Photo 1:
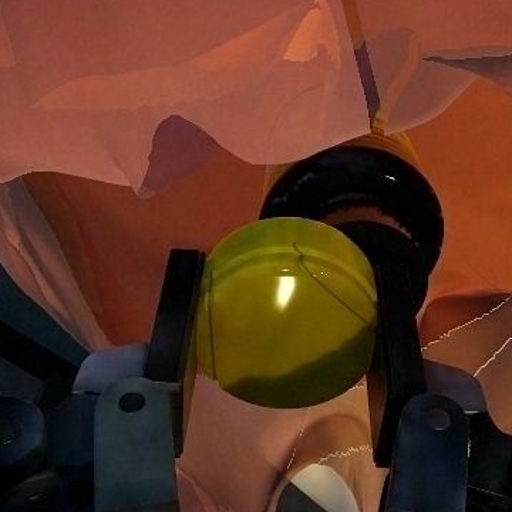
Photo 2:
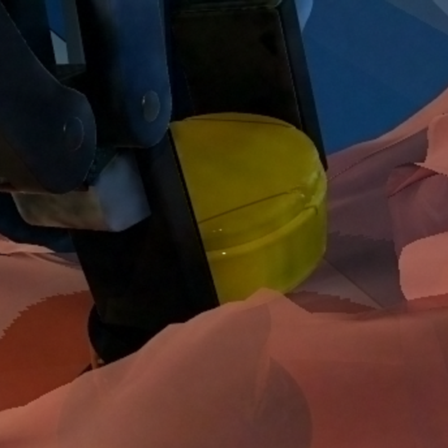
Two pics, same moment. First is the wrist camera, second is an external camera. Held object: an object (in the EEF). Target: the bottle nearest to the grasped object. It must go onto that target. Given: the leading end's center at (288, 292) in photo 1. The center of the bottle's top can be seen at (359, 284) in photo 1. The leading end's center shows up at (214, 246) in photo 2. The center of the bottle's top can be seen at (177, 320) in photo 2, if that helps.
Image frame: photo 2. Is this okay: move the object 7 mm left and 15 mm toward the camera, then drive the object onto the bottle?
No. Swing the object's rear end 6° right and 4° toward the camera, pivoting on its leading end. Then make that move, and push it straight on.
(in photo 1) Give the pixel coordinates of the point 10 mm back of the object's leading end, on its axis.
(286, 320)
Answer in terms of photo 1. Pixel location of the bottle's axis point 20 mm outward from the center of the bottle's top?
(366, 330)
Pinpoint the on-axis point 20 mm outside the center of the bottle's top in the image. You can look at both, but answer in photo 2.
(174, 234)
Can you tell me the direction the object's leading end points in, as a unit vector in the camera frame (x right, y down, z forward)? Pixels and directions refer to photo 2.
[0.25, 0.73, 0.63]
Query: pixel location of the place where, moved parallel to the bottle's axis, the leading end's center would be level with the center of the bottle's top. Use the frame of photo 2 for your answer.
(215, 265)
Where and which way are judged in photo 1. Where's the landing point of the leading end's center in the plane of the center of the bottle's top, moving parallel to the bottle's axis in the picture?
(288, 283)
